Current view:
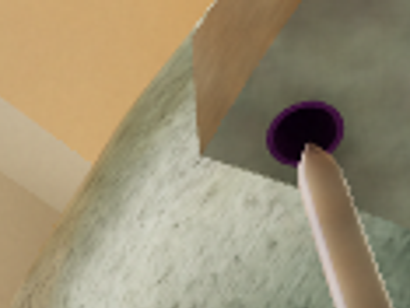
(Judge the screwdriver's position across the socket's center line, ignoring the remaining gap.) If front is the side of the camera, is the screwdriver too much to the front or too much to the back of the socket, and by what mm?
Too much to the front, 5.0 mm.
